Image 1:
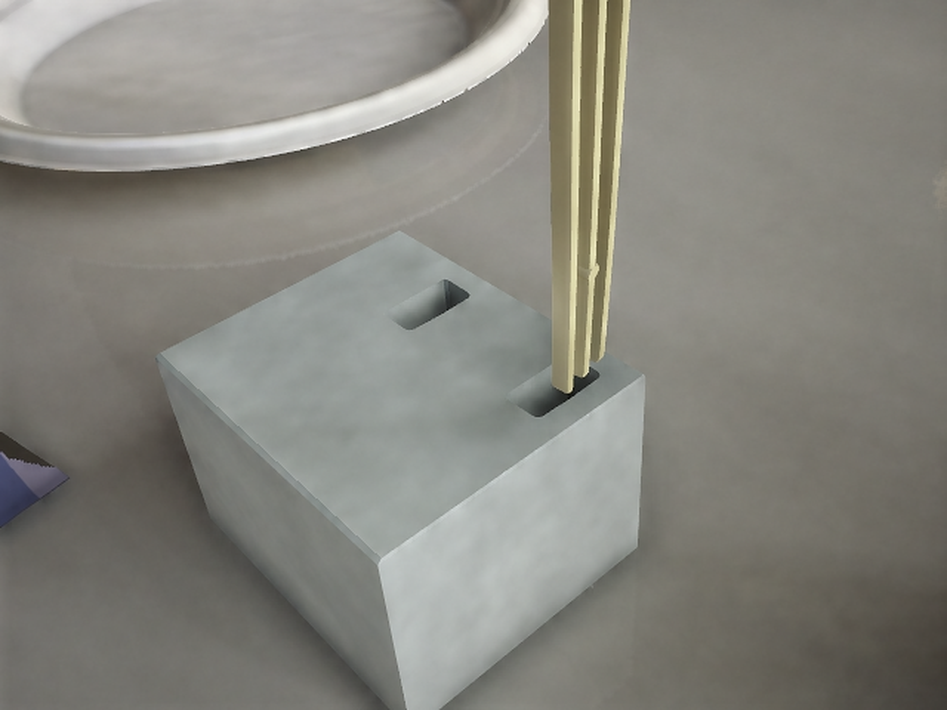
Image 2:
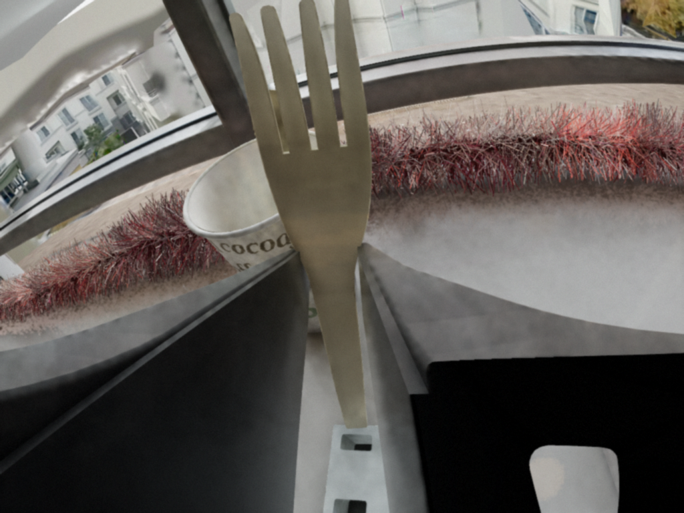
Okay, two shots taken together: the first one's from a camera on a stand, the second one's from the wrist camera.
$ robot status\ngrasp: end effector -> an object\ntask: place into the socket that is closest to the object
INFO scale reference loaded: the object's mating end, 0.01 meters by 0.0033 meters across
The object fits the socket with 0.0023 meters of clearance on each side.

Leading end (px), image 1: [578, 371]
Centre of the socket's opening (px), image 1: [554, 385]
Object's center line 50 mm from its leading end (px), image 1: [591, 94]
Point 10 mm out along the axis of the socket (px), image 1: [552, 335]
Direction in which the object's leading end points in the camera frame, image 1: [0.05, 0.61, 0.79]
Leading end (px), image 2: [356, 425]
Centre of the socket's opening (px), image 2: [356, 442]
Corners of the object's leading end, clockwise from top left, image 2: [345, 422], [367, 421], [367, 427], [346, 428]
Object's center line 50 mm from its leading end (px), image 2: [346, 365]
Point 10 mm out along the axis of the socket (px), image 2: [351, 438]
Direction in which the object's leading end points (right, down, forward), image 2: [0.10, 0.78, 0.62]
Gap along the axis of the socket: 7.6 mm
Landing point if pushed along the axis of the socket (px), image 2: [360, 428]
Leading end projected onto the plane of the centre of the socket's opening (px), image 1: [578, 409]
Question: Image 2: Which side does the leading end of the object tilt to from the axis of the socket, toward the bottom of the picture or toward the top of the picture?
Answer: Down
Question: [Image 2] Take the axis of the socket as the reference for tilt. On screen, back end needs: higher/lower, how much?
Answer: Lower, 9°
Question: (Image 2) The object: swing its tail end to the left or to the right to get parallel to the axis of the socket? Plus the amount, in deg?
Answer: Left, 9°
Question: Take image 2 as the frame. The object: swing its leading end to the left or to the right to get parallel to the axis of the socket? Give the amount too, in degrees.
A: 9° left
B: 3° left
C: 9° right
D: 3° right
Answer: C
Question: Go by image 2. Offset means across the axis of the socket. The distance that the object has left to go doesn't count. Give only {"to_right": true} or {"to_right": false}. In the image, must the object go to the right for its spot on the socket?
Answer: {"to_right": false}
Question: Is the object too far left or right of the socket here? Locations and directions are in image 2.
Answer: right
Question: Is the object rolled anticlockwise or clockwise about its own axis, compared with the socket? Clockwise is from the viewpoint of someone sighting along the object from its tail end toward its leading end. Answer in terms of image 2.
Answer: Anticlockwise
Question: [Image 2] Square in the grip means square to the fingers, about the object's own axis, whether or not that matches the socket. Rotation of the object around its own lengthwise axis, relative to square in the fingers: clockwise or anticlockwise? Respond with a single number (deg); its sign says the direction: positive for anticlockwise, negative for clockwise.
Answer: 0
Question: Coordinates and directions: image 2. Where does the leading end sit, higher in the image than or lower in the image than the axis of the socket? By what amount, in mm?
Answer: Higher, 6.4 mm
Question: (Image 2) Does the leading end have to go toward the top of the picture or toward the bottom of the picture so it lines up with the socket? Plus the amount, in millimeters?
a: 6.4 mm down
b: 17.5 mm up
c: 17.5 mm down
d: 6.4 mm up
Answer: a
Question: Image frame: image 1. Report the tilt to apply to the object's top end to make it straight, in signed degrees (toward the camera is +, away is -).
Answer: -13°
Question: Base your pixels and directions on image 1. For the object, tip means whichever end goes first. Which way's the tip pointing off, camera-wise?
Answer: Away from the camera.
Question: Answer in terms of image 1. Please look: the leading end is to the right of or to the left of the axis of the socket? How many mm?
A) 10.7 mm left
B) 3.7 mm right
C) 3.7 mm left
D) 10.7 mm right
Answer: B
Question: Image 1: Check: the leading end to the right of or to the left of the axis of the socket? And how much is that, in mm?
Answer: Right, 3.7 mm
